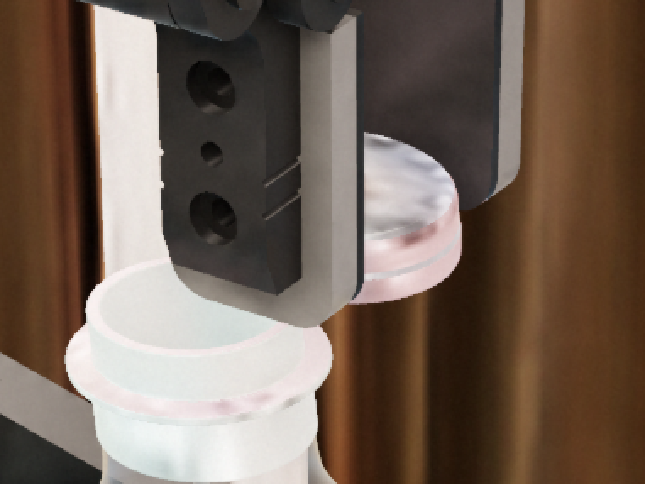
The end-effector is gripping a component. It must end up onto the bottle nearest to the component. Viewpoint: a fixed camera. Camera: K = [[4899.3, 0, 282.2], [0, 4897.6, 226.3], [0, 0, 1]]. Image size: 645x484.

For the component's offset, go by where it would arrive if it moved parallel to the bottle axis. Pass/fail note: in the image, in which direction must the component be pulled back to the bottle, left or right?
Left
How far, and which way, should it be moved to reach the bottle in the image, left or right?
17.0 mm left
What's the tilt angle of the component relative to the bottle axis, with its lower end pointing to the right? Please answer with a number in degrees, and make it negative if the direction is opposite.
-4
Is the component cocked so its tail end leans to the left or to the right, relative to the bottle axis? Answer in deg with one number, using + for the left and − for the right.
-4
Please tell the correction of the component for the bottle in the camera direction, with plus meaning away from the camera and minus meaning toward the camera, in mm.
-1.9 mm
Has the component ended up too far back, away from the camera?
Yes
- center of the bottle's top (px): [192, 302]
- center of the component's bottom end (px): [338, 243]
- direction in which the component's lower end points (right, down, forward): [-0.06, 0.87, 0.49]
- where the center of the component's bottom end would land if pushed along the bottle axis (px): [339, 291]
